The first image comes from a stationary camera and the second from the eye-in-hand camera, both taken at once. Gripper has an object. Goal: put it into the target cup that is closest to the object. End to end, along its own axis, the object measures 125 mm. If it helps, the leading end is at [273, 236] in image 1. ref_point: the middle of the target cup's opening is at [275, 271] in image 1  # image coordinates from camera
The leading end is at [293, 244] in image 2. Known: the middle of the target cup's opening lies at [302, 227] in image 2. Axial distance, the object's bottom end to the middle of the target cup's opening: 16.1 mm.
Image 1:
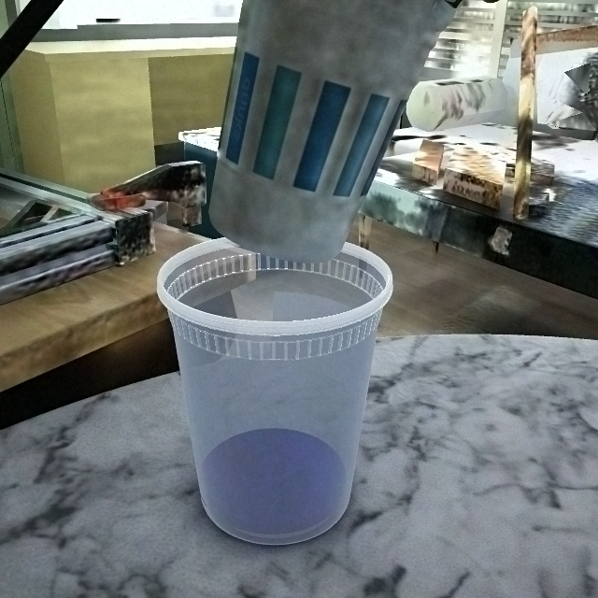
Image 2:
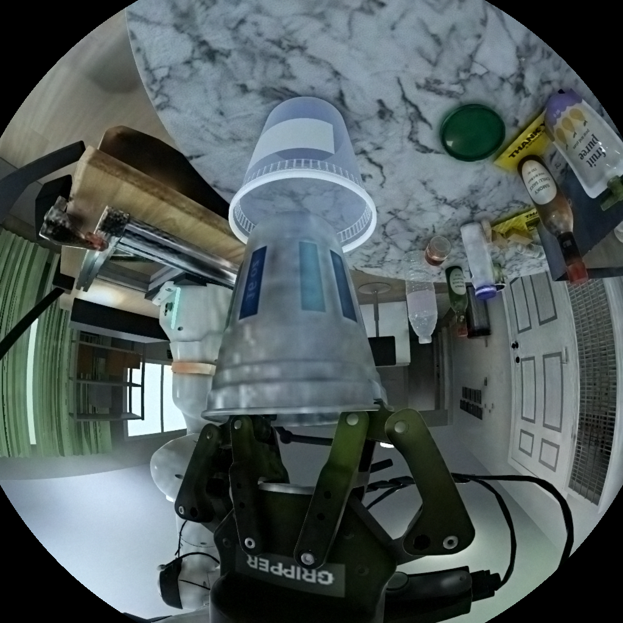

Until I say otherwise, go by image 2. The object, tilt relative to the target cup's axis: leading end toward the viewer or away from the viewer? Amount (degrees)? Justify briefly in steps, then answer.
If it were straight, the object would be seen about 60° from end-on
It's seen about 44° from end-on
Its rear end leans 60 - 44 = 16° toward the viewer, so its leading end points away from the viewer
Answer: Away, 16 degrees
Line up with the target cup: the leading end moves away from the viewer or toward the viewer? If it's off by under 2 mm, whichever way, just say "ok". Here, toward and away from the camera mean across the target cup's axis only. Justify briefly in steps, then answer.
Image 2: leading end at [293, 244], target cup at [302, 227]
Image 1: leading end at [273, 236], target cup at [275, 271]
Let g be the gap along the axis, d the offset away from image 2's camera, and s the offset to the right in image 2
s ≈ -6.0 mm
In image 2 it looks 13.1 mm out along the axis: 0.83 g + 0.56 d + 0.01 s = 13.1
In image 1 it looks -1.2 mm across the axis (right is positive): -0.97 d + 0.24 s = -1.2
Solving: g = 16.0 mm, d = -0.2 mm
Answer: ok
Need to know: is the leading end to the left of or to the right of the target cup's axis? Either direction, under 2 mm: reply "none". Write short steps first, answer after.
Leading end at [293, 244], target cup at [302, 227]
Gap along the axis ≈ 16.1 mm
Pushed straight in, it lands at [294, 226]
Its miss has a component of 7.6 px to the left
Scale that way ≈ 1.28 px/mm
Offset = 7.6 / 1.28 = 5.9 mm
Answer: Left
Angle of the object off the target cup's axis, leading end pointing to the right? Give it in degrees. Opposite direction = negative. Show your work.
Leading end at [293, 244]
50 mm back along its center line: [294, 299]
If it were straight, that would be at [291, 308]
The difference has a component of 2.6 px to the right
At about 1.52 px/mm, that's 2.6 / 1.52 = 1.7 mm
Its rear end leans asin(1.7 / 50) = 2° that way, so its leading end points to the left
Answer: -2
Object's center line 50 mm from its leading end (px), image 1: [303, 138]
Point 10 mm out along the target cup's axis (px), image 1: [275, 252]
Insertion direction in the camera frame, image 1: [-0.02, 0.91, 0.42]
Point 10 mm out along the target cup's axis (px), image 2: [301, 237]
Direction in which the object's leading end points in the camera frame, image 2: [-0.05, -0.86, 0.50]
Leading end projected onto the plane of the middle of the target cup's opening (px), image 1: [273, 267]
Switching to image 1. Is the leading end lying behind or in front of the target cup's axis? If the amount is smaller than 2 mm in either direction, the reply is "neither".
Behind
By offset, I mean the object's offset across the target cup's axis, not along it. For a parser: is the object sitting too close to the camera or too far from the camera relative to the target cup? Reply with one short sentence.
It is too far from the camera.
